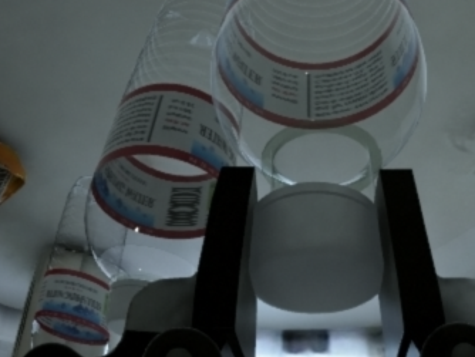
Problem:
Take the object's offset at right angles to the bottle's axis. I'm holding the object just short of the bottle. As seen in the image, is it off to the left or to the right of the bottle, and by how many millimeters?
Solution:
To the left, 2.2 mm

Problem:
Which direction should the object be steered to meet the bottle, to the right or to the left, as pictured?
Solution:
It should be steered to the right.

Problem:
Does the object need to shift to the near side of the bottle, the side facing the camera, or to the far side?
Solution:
far

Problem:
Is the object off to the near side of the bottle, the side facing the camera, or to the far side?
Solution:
near

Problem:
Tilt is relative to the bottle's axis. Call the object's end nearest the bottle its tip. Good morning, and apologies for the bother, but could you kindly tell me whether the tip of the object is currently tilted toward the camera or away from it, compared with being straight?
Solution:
Away

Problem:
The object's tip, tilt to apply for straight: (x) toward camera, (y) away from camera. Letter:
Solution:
x

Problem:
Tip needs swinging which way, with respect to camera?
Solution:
Toward the camera.
